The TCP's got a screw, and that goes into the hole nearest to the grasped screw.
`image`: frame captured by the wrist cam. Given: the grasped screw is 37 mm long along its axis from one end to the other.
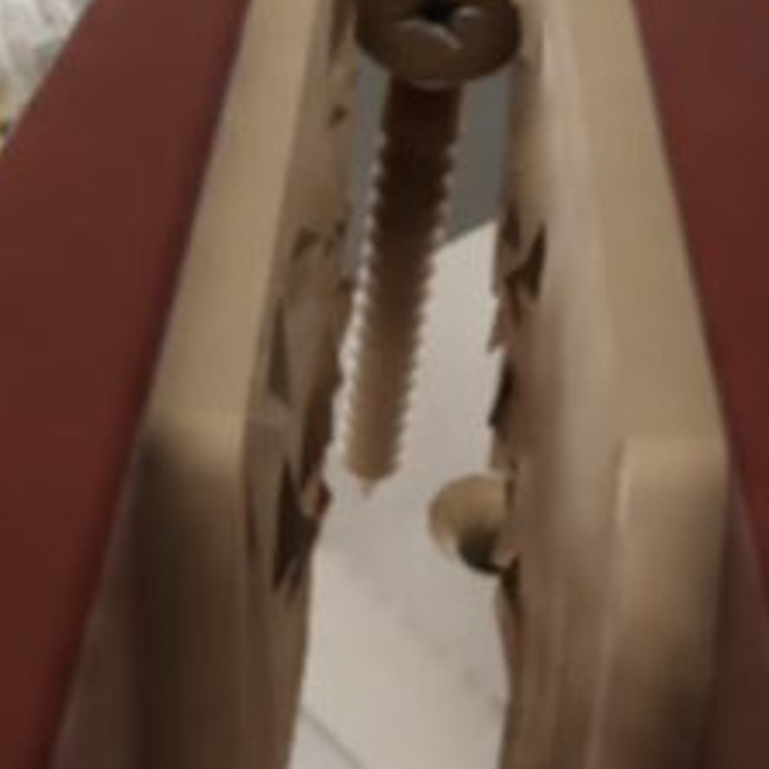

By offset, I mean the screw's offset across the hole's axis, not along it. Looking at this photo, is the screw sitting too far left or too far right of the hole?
It's sitting too far left.
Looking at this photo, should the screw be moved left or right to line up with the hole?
It should be moved right.
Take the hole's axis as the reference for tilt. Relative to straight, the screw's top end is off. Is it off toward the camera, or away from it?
toward
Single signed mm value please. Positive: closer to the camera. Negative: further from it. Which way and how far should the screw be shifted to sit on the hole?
-4
